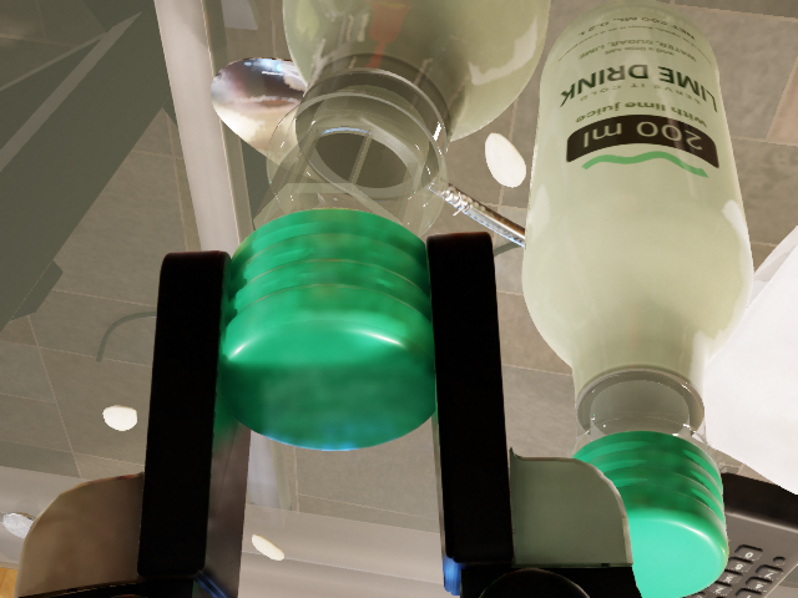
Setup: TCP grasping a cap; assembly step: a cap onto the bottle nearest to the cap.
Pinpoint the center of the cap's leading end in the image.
(335, 280)

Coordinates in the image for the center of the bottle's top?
(331, 246)

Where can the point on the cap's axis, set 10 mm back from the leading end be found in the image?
(333, 345)

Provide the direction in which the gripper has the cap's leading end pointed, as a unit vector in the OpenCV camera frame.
[-0.02, -0.76, 0.65]

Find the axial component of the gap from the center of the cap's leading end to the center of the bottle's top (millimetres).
6.4

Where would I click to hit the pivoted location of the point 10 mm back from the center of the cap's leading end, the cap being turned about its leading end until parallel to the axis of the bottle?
(316, 337)

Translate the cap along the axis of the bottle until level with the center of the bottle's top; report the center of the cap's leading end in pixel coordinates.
(346, 248)

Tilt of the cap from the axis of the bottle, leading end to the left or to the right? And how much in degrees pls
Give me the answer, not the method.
12° left

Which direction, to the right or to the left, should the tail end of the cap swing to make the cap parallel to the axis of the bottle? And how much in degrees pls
12° left

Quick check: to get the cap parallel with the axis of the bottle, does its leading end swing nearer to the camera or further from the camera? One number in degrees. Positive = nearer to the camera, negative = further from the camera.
-4

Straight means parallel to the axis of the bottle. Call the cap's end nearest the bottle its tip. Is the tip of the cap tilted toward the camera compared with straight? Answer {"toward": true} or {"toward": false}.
{"toward": true}

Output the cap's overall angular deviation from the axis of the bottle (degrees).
13
